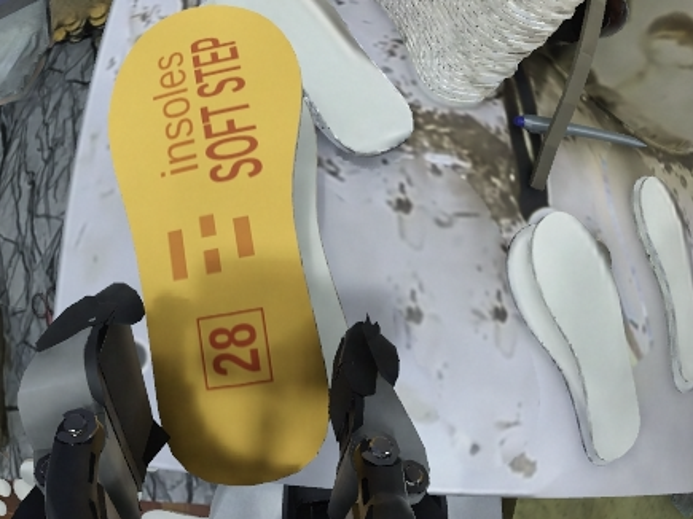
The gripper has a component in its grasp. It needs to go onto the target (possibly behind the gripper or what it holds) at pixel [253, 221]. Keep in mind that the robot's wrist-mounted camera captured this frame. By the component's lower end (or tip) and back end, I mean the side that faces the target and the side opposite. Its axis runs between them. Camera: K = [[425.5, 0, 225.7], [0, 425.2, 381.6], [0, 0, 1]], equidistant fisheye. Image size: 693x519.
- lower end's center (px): (206, 201)
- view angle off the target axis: 18°
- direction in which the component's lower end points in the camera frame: [0.19, -0.04, 0.98]
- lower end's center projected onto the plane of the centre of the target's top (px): (225, 237)

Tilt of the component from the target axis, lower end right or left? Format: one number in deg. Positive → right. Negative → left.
3

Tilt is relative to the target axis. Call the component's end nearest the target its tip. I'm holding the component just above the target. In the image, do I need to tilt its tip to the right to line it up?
No

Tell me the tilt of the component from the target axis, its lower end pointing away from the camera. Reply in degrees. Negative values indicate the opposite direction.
-3

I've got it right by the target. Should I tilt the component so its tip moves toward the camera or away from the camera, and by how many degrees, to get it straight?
Tip away from the camera, 3°

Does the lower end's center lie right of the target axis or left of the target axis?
left

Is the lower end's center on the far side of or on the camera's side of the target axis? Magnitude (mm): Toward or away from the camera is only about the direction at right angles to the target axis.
camera's side, 3.0 mm
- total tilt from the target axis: 4°
